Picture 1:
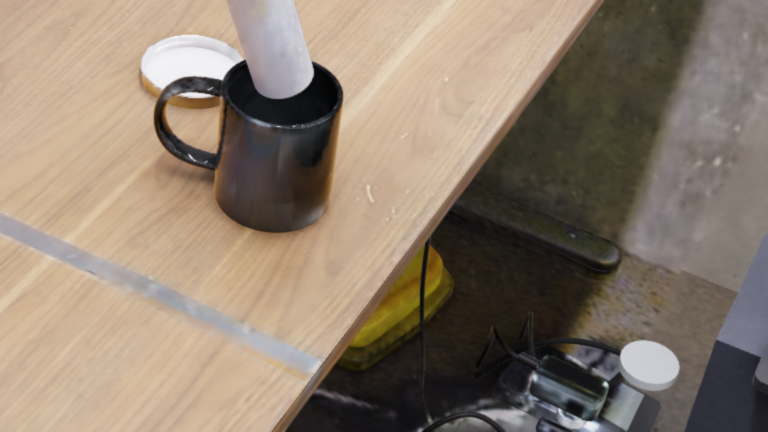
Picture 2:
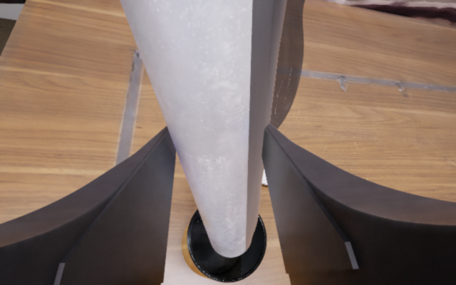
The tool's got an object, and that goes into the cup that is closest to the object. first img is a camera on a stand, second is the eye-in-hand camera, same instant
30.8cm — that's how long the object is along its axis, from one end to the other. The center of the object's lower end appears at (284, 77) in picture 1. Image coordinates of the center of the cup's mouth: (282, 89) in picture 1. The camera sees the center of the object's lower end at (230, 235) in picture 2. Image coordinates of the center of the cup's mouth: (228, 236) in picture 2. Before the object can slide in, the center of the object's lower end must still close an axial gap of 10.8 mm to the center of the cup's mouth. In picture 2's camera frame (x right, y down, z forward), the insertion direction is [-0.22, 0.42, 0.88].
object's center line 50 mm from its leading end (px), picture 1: (269, 28)
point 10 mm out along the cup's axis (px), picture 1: (283, 78)
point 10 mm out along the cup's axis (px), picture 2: (230, 235)
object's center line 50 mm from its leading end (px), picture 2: (228, 218)
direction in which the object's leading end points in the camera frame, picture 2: [0.04, 0.59, 0.80]
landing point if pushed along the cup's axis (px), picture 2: (228, 236)
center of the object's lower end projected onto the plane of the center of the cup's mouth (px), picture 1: (282, 89)
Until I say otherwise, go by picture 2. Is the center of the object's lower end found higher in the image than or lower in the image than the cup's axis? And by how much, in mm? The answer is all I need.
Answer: lower, 0.1 mm
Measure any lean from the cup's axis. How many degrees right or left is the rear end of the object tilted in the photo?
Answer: 14.9° left.
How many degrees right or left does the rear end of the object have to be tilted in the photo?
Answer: 14.9° right.
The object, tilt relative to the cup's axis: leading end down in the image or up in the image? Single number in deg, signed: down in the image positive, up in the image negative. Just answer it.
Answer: +10.7
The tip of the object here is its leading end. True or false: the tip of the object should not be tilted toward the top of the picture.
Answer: False
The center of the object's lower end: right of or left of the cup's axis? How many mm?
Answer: right, 0.1 mm
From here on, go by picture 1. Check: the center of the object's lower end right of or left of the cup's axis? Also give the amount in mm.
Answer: right, 0.2 mm
